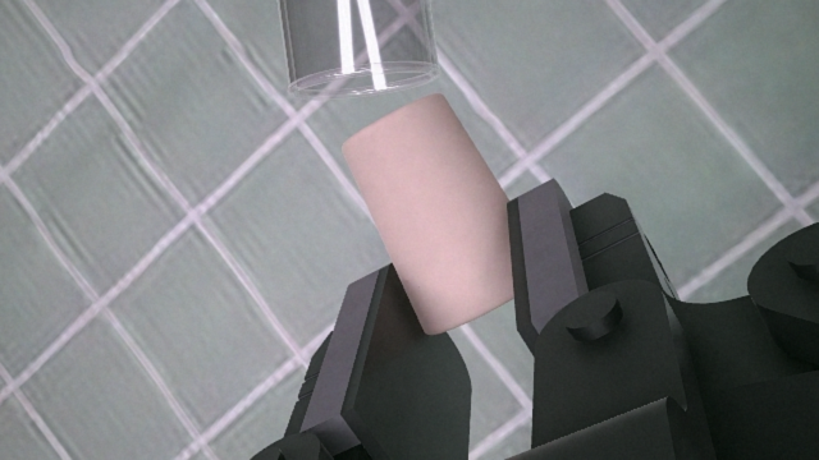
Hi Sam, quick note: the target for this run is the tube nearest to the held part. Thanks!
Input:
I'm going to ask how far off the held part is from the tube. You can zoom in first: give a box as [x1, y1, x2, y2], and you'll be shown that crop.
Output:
[220, 20, 570, 370]
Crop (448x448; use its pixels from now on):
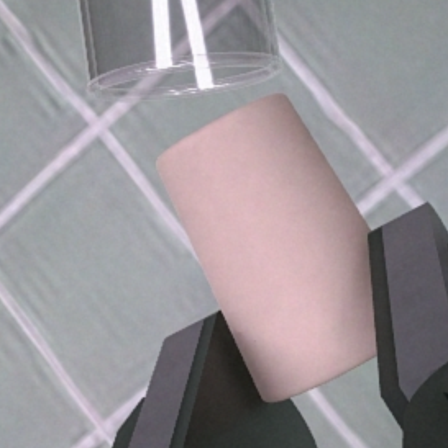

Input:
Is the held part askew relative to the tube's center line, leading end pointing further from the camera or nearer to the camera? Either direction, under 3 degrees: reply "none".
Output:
none

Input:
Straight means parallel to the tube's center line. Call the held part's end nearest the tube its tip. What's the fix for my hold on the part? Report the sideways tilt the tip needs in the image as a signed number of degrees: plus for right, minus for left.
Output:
20°

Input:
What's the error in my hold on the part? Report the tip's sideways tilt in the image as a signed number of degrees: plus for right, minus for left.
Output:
-20°

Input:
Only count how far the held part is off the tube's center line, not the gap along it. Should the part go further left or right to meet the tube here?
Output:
left

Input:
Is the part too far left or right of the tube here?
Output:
right

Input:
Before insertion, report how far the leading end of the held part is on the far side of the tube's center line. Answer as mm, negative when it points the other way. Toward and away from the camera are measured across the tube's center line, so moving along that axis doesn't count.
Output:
4.3

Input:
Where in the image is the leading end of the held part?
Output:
(218, 126)

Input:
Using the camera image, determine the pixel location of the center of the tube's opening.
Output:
(186, 84)

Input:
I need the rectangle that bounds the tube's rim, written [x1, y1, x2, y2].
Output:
[101, 67, 270, 100]

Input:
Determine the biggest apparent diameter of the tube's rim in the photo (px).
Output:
171

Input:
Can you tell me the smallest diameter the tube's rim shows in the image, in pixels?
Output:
25

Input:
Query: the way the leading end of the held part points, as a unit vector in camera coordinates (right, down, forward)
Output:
[-0.47, -0.88, -0.01]

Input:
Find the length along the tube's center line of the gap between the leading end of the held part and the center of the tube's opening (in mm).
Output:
4.1

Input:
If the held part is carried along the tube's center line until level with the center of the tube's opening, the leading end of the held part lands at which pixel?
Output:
(213, 87)

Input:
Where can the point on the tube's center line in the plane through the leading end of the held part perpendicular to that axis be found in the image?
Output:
(191, 125)
